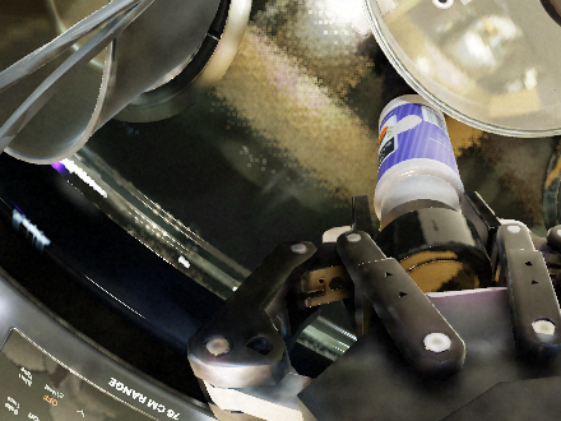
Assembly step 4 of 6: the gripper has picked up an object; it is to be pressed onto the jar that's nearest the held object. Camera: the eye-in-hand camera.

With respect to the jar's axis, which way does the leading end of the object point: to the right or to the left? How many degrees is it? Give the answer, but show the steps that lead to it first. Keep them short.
Leading end at x=426, y=252
20 mm back along its center line: x=435, y=289
If it were straight, that would be at x=428, y=293
The difference has a component of 6.9 px to the right
At about 2.78 px/mm, that's 6.9 / 2.78 = 2.5 mm
Its rear end leans asin(2.5 / 20) = 7° that way, so its leading end points to the left
Final answer: Left, 7°

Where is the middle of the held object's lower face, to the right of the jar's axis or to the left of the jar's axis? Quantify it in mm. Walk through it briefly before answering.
Leading end at x=426, y=252, jar at x=422, y=232
Gap along the axis ≈ 18.5 mm
Pushed straight on, it lands at x=423, y=221
Its miss has a component of 2.8 px to the right
Scale that way ≈ 2.26 px/mm
Offset = 2.8 / 2.26 = 1.2 mm
Final answer: Right, 1.2 mm

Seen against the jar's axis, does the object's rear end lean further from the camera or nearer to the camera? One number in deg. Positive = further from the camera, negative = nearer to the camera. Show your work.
Leading end at x=426, y=252
20 mm back along its center line: x=435, y=289
If it were straight, that would be at x=428, y=293
The difference has a component of 2.7 px nearer to the camera
At about 1.62 px/mm, that's 2.7 / 1.62 = 1.7 mm
Its rear end leans asin(1.7 / 20) = 5° that way, so its leading end points further from the camera
Final answer: -5

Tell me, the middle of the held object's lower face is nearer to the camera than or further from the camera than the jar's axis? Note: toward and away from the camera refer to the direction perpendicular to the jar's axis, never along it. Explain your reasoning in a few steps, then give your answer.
Leading end at x=426, y=252, jar at x=422, y=232
Gap along the axis ≈ 18.5 mm
Pushed straight on, it lands at x=423, y=221
Its miss has a component of 10.9 px nearer to the camera
Scale that way ≈ 1.63 px/mm
Offset = 10.9 / 1.63 = 6.7 mm
Final answer: Nearer
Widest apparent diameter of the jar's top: 84 px
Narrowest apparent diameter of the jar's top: 60 px
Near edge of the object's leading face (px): x=422, y=208
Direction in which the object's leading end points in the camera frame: [0.00, -0.47, 0.88]
